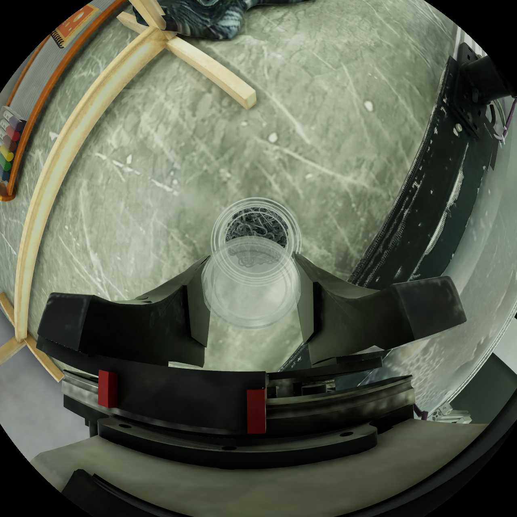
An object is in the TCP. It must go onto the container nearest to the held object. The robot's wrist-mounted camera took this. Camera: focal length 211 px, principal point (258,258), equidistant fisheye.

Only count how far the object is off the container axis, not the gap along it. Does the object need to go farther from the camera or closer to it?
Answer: Closer to the camera, by 21.8 mm.

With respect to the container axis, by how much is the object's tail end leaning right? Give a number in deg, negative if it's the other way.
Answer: +1

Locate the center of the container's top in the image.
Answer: (255,244)

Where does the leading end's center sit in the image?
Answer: (251,281)

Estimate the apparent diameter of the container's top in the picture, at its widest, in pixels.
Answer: 76 px

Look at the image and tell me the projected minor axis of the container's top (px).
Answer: 73 px

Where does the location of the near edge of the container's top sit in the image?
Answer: (260,205)

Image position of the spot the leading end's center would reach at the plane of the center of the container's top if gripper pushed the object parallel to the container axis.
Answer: (251,275)

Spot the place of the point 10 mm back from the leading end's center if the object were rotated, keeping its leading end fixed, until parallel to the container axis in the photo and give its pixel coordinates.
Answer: (250,288)

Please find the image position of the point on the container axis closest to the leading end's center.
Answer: (255,247)
